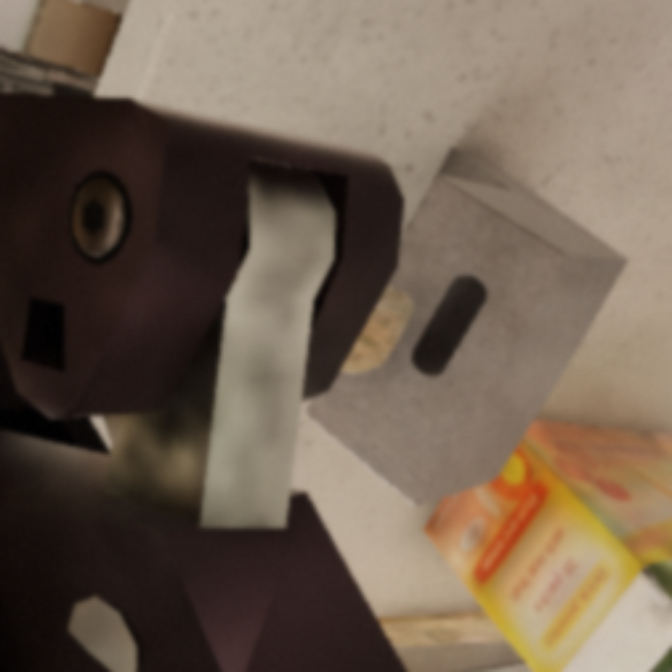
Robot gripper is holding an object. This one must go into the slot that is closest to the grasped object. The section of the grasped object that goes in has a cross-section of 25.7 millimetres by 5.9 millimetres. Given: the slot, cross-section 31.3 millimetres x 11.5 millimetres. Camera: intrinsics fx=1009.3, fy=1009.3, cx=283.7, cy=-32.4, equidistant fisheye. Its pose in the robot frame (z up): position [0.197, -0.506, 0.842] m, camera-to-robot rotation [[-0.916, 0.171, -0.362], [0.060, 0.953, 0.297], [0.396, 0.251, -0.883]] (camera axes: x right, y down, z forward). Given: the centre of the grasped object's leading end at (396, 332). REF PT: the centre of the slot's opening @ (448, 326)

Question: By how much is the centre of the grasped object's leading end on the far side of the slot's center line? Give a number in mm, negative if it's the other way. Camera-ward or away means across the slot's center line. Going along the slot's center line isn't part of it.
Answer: +7.7

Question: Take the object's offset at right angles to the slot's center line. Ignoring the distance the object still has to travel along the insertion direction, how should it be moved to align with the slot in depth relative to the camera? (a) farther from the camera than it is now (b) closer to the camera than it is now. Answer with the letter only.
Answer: b

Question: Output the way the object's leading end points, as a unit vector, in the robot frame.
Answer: [-0.81, 0.54, -0.23]

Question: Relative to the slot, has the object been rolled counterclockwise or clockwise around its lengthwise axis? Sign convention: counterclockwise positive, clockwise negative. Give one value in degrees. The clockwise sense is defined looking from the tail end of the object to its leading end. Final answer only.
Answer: 0

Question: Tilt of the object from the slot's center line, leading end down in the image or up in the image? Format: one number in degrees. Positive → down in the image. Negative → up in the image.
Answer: +4

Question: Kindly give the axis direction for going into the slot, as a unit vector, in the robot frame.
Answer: [-0.77, 0.52, -0.36]

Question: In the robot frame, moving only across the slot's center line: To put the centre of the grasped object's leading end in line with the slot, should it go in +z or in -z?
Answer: +z

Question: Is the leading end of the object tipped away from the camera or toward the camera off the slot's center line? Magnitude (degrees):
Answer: Toward, 6°

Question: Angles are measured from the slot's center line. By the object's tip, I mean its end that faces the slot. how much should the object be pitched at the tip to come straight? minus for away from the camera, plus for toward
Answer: -6°

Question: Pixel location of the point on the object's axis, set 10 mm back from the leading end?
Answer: (373, 330)

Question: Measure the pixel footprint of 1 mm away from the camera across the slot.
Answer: 3.2

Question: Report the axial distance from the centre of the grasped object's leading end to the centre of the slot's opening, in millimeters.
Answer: 14.7 mm

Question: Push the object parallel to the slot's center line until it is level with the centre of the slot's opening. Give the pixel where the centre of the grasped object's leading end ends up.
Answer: (423, 331)

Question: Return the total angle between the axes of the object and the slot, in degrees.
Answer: 7°
